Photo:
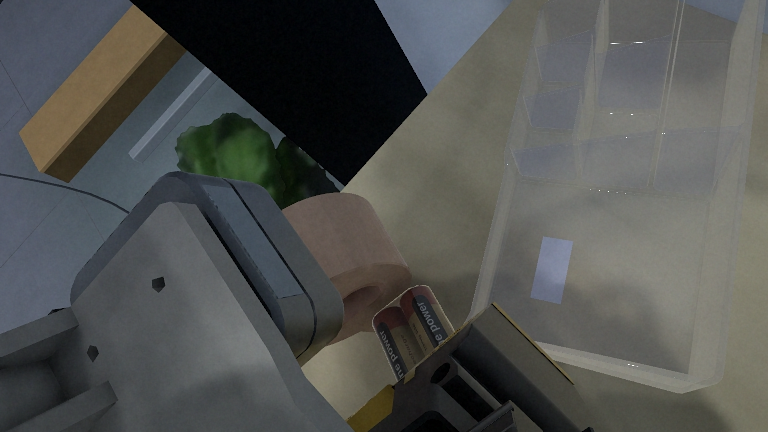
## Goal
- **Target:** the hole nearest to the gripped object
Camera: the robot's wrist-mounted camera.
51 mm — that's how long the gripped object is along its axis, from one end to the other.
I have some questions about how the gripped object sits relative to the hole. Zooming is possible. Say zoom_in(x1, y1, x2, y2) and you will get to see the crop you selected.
zoom_in(250, 160, 510, 420)
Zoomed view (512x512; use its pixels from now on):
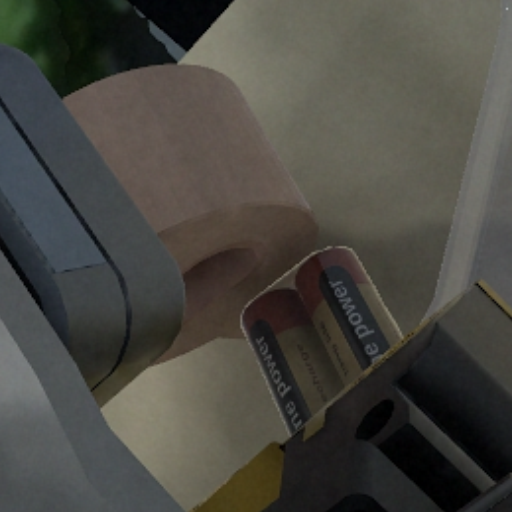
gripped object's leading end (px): (295, 283)
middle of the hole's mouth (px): (187, 296)
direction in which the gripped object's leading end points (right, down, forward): [-0.37, -0.65, 0.66]
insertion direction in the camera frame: [-0.45, -0.74, 0.50]
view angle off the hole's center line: 67.5°
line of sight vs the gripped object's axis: 58.2°
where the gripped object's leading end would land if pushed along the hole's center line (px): (285, 265)
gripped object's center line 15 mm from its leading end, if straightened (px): (330, 345)
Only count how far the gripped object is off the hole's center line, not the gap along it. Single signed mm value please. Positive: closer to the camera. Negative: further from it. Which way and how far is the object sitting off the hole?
-10.3
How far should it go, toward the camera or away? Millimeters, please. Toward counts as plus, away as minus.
+10.3 mm
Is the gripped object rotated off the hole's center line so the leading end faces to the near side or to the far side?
far side
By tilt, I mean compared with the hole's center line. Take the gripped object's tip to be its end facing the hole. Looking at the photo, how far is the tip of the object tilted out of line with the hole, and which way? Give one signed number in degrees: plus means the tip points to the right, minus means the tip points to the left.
2.8°
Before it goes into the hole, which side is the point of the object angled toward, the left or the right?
It's angled toward the right.
